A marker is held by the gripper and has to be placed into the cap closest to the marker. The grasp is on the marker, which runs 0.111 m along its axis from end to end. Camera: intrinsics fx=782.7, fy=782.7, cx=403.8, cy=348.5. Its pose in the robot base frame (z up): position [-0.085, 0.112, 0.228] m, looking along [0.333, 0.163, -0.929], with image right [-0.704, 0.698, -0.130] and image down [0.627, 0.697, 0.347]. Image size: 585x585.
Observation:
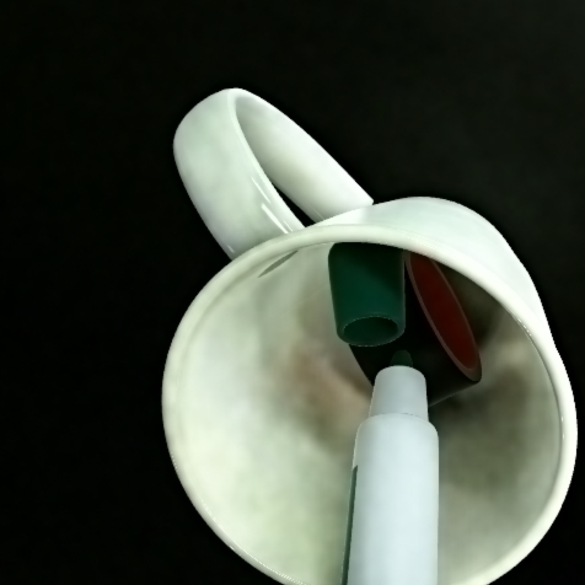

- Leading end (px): (402, 353)
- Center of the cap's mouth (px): (370, 331)
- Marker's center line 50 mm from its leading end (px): (389, 566)
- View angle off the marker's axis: 54 deg
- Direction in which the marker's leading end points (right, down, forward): [0.04, -0.80, 0.59]
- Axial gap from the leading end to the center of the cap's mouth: 10 mm
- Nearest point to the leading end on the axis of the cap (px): (372, 367)
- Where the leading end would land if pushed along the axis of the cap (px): (399, 316)
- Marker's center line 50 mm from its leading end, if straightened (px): (416, 577)

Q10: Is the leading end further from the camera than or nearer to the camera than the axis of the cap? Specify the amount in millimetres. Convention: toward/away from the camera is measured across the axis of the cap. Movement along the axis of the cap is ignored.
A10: Nearer, 7 mm

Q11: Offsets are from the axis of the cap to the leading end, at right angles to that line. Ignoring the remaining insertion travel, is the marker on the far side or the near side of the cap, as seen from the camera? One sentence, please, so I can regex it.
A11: It is on the near side.

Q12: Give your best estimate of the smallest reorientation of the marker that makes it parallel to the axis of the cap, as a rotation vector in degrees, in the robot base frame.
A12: [-10, 3, 2]

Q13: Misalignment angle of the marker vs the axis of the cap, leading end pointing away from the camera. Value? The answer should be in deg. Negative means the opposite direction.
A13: 9

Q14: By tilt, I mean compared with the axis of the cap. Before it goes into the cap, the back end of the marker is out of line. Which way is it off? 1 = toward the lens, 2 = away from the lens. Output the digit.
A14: 1

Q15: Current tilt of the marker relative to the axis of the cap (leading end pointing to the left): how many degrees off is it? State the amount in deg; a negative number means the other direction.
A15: -6

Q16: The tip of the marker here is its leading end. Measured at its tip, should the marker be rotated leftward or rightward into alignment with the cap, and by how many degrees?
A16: Leftward, 6°

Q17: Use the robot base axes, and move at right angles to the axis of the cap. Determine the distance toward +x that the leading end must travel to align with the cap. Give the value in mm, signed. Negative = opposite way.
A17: 9

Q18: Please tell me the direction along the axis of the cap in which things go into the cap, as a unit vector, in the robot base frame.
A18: [-0.36, -0.58, -0.73]

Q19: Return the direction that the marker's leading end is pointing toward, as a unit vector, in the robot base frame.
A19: [-0.34, -0.43, -0.84]
